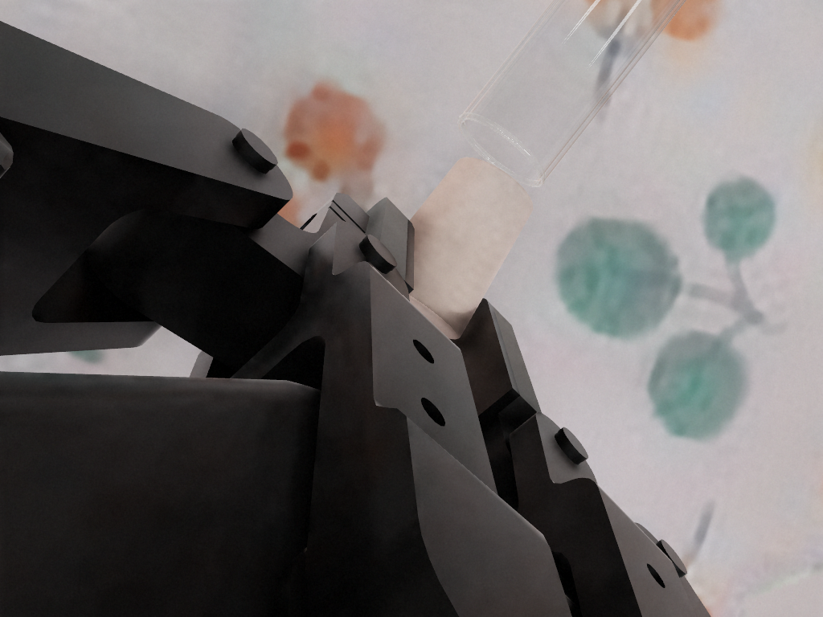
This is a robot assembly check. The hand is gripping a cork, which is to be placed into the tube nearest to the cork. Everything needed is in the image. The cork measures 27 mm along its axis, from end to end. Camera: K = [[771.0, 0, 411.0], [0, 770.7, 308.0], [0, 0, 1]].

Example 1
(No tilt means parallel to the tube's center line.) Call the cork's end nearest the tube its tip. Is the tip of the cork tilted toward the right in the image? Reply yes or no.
no
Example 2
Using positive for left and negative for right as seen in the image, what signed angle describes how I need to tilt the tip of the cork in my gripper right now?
-4°
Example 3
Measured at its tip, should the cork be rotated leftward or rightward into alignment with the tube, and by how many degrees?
Rightward, 4°
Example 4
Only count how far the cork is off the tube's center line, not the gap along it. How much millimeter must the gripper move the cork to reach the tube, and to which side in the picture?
3.0 mm to the left
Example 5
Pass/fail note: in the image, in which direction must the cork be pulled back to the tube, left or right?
Left
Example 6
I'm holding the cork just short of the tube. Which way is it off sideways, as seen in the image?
Right.
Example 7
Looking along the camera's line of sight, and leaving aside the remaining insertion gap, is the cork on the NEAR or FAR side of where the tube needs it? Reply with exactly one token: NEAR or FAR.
NEAR
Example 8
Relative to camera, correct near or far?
Far
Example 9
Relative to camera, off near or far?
Near
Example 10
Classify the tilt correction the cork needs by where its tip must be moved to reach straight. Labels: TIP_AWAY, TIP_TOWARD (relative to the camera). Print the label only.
TIP_TOWARD
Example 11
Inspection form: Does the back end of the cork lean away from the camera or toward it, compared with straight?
The back end leans 6° toward the camera.
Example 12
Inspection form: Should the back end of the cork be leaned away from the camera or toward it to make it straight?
The back end should be leaned 6° away from the camera.
